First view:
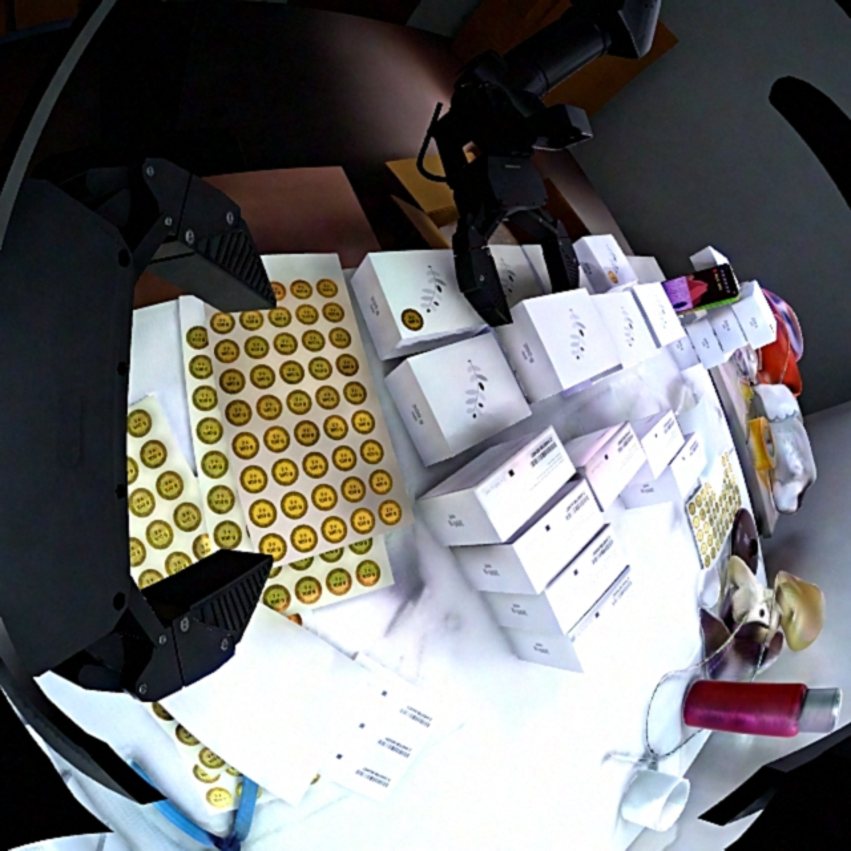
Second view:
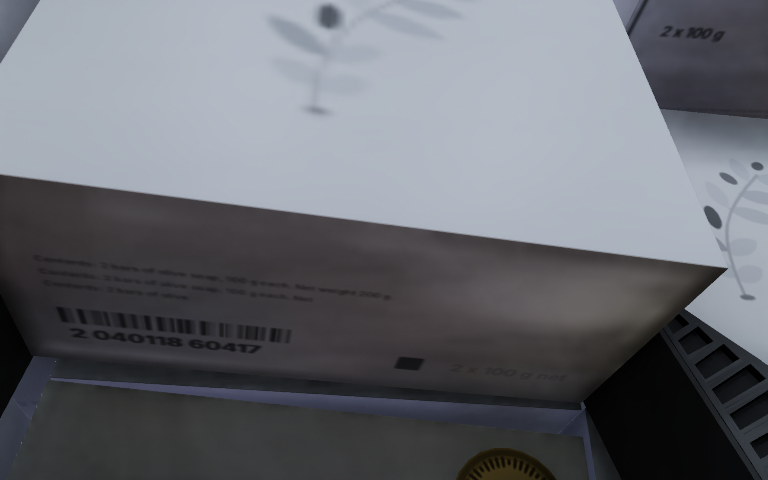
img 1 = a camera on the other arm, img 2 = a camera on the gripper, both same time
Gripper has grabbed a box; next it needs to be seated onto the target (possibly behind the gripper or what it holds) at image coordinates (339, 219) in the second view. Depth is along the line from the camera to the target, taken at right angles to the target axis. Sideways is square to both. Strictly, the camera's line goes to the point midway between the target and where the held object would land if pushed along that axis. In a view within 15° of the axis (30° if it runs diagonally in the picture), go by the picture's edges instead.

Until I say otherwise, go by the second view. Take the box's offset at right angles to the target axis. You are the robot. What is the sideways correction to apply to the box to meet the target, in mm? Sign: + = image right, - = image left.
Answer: +1 mm
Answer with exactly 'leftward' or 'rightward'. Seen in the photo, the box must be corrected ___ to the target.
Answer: rightward
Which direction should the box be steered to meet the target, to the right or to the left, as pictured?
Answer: It should be steered to the right.
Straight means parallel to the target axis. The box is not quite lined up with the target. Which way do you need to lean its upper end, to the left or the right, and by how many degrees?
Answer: To the left, 3°
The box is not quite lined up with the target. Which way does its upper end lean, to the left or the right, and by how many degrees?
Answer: To the right, 3°
